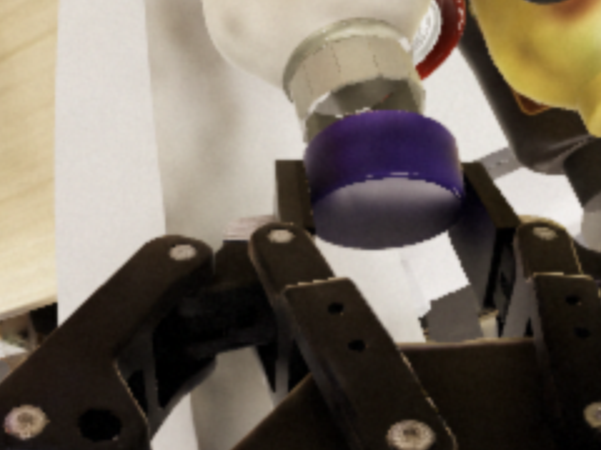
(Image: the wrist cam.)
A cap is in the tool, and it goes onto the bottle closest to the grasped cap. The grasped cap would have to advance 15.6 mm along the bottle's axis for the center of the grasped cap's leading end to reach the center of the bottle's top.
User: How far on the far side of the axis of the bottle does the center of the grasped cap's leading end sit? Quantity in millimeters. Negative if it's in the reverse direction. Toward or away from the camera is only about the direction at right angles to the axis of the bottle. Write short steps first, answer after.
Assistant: Leading end at (379, 156), bottle at (364, 118)
Gap along the axis ≈ 15.6 mm
Pushed straight on, it lands at (362, 108)
Its miss has a component of 9.2 px closer to the camera
Scale that way ≈ 2.06 px/mm
Offset = 9.2 / 2.06 = 4.5 mm
Answer: -4.5
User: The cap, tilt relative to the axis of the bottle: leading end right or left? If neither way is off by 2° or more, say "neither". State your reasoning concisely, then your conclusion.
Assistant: Leading end at (379, 156)
10 mm back along its center line: (382, 190)
If it were straight, that would be at (390, 189)
The difference has a component of 7.9 px left
At about 4.02 px/mm, that's 7.9 / 4.02 = 2.0 mm
Its tail end leans asin(2.0 / 10) = 12° that way, so its leading end points right
Answer: right
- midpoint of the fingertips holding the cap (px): (376, 192)
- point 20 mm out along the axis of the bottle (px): (385, 178)
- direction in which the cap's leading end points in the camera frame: [0.00, -0.82, 0.57]
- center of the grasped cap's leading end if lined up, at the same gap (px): (380, 164)
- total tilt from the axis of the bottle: 11°
